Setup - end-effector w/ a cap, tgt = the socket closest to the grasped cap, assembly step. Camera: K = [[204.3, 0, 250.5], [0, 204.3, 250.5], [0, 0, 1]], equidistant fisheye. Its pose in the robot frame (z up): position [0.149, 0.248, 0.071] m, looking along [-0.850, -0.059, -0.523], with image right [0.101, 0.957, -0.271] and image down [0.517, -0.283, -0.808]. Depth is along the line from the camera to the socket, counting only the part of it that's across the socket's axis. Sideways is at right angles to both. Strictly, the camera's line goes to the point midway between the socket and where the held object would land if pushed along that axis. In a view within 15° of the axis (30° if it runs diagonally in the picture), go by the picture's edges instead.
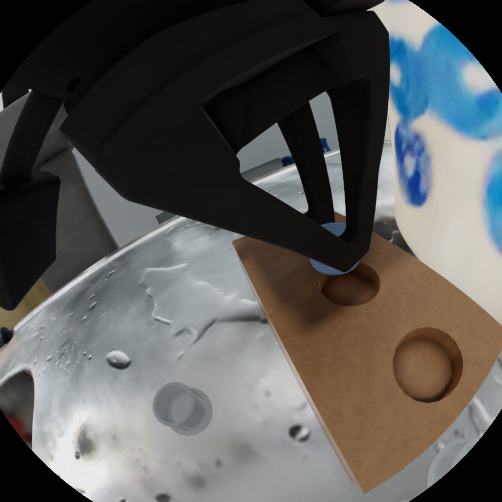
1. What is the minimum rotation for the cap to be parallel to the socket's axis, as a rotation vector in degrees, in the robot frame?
[0, 1, 0]
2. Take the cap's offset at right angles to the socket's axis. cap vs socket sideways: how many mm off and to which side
6 mm, left
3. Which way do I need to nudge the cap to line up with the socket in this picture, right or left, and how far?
Right, 6 mm
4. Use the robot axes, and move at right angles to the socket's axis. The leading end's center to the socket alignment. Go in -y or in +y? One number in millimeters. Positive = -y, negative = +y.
0
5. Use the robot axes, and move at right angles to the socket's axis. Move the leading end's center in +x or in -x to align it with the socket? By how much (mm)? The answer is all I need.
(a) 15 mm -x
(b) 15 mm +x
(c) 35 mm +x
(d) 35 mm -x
b
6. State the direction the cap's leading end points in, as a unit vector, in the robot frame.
[0.02, 0.00, -1.00]
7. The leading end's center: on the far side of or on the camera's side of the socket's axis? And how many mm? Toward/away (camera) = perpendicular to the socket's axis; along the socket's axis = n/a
13 mm to the far side
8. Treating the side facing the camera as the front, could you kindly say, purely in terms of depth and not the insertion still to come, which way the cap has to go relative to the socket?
Toward the front
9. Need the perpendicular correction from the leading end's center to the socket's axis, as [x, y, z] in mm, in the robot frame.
[14.9, -0.3, 0.0]
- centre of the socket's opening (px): [349, 281]
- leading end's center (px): [335, 258]
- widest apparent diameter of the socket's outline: 61 px
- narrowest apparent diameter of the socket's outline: 45 px
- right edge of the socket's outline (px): [380, 280]
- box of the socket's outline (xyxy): [319, 261, 380, 306]
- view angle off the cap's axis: 52.7 degrees
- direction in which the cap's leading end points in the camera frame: [0.28, 0.82, 0.51]
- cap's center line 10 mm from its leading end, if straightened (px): [334, 239]
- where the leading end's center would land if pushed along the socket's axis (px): [335, 260]
